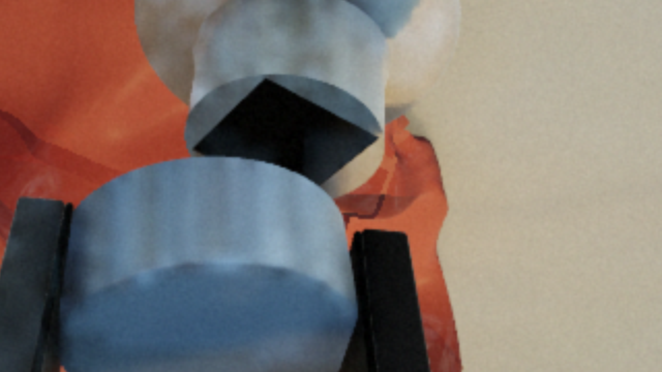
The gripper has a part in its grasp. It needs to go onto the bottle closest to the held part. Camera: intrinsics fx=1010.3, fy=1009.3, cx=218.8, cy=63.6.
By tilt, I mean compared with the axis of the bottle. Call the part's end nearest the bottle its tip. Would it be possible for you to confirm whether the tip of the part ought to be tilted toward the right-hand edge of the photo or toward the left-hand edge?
It ought to be tilted toward the right-hand edge.
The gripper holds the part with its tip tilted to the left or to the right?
The tip is tilted to the left.
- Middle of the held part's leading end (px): (204, 246)
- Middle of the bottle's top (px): (283, 143)
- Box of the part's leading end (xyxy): [61, 157, 345, 320]
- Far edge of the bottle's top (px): (274, 203)
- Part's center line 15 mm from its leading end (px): (209, 343)
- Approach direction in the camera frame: [0.11, -0.71, 0.70]
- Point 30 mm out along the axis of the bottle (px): (268, 314)
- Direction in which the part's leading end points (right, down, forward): [-0.06, -0.71, 0.70]
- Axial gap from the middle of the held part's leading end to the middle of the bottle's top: 22 mm
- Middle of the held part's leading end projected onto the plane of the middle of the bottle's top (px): (221, 129)
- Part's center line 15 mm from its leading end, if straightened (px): (189, 343)
